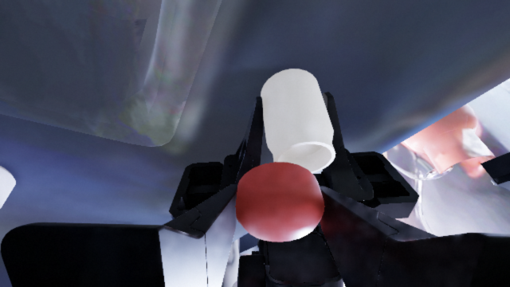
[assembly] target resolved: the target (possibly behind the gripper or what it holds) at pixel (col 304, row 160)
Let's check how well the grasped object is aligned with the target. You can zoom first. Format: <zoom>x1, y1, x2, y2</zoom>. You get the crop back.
<zoom>180, 80, 370, 270</zoom>
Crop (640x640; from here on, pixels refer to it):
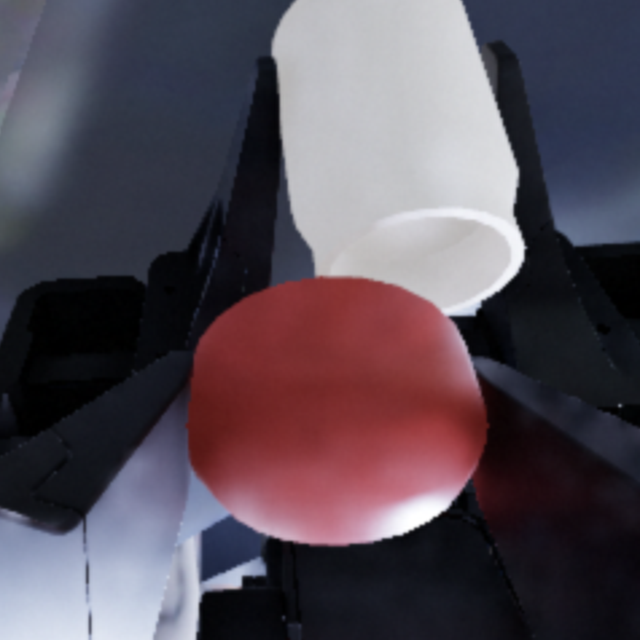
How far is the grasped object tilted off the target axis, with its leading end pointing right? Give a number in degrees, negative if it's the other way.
-0.5
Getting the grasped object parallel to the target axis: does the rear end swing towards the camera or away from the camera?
Away
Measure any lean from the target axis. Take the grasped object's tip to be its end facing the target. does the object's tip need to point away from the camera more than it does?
no
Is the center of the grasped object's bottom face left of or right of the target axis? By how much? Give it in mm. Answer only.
16.9 mm left
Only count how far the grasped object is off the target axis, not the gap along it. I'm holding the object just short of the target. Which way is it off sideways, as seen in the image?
Left.
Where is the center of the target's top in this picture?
[418, 271]
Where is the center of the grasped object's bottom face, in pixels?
[328, 378]
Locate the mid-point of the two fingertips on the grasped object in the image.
[313, 387]
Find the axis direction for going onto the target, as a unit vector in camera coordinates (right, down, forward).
[-0.04, -0.79, 0.61]
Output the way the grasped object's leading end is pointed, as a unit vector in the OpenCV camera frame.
[0.01, -0.59, 0.80]
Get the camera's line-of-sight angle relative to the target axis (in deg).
58.9
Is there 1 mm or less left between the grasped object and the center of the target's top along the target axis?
No
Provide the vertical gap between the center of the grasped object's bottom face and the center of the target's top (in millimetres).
17.4
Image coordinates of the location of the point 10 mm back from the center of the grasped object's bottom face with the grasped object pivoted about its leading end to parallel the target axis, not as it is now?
[335, 443]
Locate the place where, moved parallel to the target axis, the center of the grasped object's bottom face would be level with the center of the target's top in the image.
[316, 281]
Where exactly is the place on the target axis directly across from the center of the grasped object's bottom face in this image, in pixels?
[440, 368]
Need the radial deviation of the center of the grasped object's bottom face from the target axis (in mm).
17.0
